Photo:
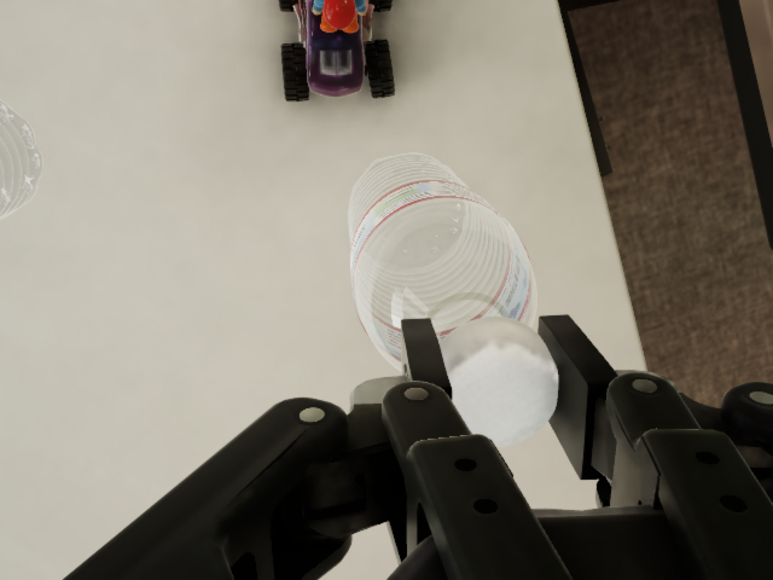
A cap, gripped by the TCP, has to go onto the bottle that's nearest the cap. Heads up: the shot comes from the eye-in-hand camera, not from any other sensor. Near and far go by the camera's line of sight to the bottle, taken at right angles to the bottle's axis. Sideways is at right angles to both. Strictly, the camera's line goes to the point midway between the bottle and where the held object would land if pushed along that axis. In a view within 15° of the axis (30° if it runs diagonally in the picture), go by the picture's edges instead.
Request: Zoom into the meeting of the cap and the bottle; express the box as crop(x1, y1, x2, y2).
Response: crop(300, 220, 560, 480)
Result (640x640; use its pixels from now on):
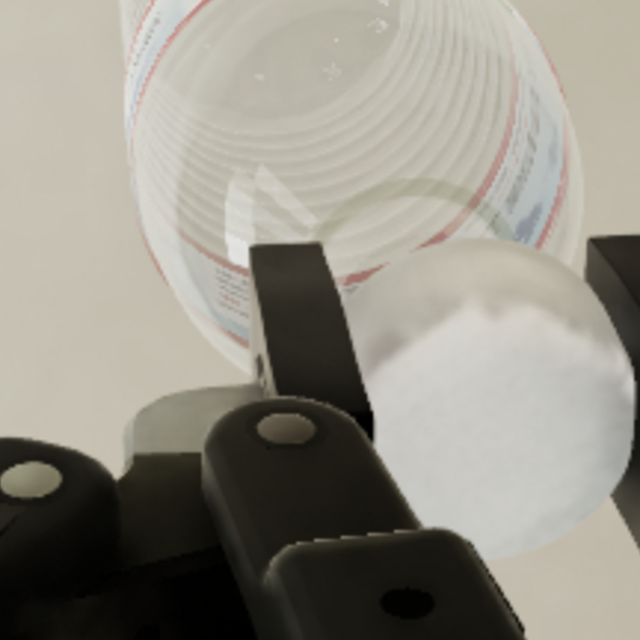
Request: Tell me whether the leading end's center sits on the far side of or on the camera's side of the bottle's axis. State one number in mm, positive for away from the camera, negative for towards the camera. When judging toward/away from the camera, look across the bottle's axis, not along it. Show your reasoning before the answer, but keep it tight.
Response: Leading end at (464, 372), bottle at (428, 325)
Gap along the axis ≈ 31.8 mm
Pushed straight on, it lands at (404, 250)
Its miss has a component of 78.6 px towards the camera
Scale that way ≈ 8.15 px/mm
Offset = 78.6 / 8.15 = 9.6 mm
Final answer: -9.6
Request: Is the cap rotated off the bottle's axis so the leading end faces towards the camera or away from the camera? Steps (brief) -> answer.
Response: Leading end at (464, 372)
10 mm back along its center line: (486, 428)
If it were straight, that would be at (488, 421)
The difference has a component of 5.8 px away from the camera
At about 10.0 px/mm, that's 5.8 / 10.0 = 0.6 mm
Its back end leans asin(0.6 / 10) = 3° that way, so its leading end points towards the camera
Final answer: Towards
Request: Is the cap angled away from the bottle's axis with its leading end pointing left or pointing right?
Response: Right
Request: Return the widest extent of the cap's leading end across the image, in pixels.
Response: 303 px
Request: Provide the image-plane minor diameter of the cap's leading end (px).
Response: 260 px
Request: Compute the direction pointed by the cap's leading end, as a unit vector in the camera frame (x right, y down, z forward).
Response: [-0.06, -0.39, 0.92]
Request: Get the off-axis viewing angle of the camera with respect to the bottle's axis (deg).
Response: 26 degrees
